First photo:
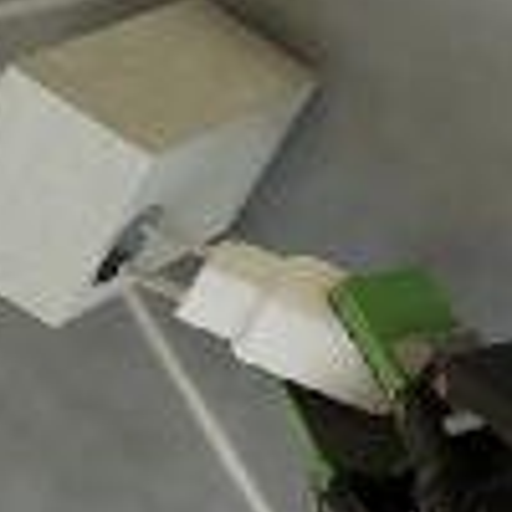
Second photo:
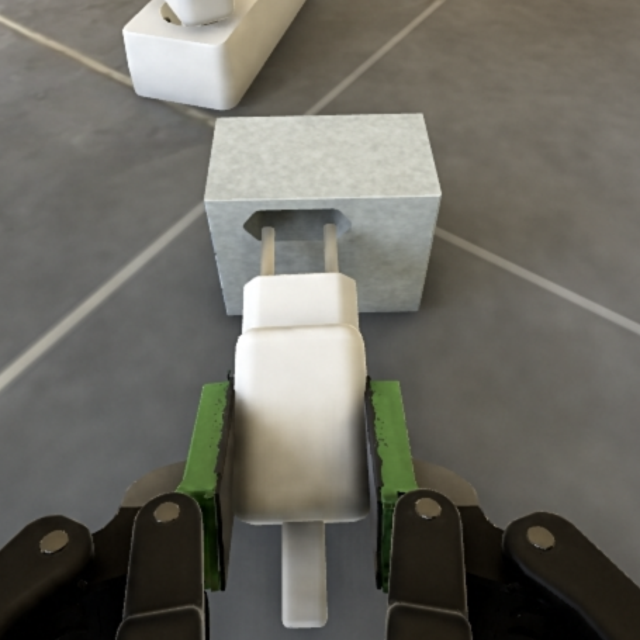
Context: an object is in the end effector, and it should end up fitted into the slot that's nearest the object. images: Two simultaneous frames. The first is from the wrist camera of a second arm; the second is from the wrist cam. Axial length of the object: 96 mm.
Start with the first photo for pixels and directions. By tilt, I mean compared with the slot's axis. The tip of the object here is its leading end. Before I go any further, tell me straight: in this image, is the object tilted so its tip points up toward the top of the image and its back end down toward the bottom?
No
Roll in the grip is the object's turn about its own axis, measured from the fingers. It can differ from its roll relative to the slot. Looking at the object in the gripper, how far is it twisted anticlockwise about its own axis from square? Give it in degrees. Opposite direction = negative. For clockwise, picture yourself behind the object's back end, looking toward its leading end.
+3.1
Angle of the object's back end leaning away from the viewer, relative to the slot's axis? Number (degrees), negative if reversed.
+8.3
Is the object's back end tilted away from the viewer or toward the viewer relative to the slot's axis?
away
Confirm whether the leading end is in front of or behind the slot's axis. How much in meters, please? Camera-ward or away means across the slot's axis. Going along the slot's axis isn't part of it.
in front, 0.0002 m
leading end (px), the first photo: (132,245)
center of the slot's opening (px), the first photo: (128,244)
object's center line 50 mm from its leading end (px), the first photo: (327,329)
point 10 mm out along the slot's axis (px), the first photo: (163,267)
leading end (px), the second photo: (298,228)
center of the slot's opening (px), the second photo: (297,225)
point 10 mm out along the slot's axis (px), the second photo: (297,251)
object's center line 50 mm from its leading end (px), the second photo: (301,402)
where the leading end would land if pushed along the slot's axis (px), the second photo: (298,226)
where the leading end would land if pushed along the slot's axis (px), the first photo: (129,243)
